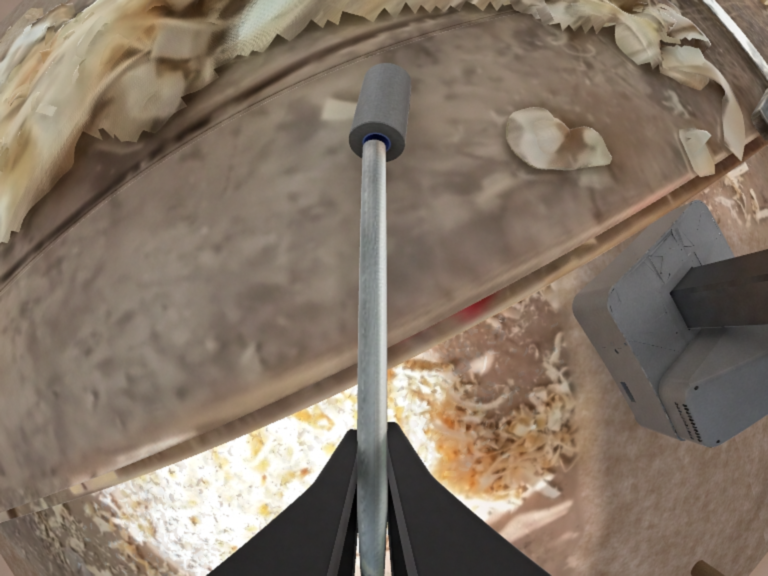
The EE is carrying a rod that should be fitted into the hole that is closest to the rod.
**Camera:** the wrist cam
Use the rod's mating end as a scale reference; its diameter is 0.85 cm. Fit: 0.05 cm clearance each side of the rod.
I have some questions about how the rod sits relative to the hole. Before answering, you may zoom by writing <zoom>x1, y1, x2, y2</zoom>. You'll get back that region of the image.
<zoom>310, 110, 410, 210</zoom>
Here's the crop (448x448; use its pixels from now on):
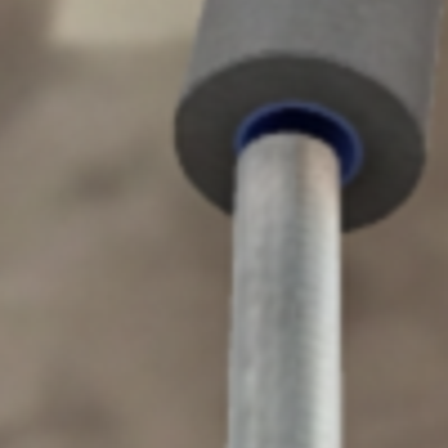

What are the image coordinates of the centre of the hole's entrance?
[298, 150]

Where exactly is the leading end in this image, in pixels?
[287, 160]

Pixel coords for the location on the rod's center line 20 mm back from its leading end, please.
[284, 352]

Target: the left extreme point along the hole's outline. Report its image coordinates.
[241, 140]

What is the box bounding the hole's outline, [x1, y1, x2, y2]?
[242, 108, 354, 190]

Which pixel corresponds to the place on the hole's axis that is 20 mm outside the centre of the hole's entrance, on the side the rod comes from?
[268, 328]

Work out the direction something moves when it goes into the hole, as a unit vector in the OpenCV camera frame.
[0.10, -0.90, 0.42]

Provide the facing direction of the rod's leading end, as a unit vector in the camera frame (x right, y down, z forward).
[0.00, -0.93, 0.37]

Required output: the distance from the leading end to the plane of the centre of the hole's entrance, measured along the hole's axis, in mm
1.7 mm

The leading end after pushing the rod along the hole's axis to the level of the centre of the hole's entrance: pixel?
[290, 146]

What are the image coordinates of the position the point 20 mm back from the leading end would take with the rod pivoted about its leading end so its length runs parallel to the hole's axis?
[256, 341]

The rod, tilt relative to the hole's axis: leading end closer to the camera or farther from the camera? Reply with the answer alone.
closer

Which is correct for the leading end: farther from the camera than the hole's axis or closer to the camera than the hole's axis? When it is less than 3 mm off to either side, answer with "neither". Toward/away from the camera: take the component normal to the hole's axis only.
neither

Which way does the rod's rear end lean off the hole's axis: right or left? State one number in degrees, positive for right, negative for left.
6

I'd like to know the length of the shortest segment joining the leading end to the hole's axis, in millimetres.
0.8 mm
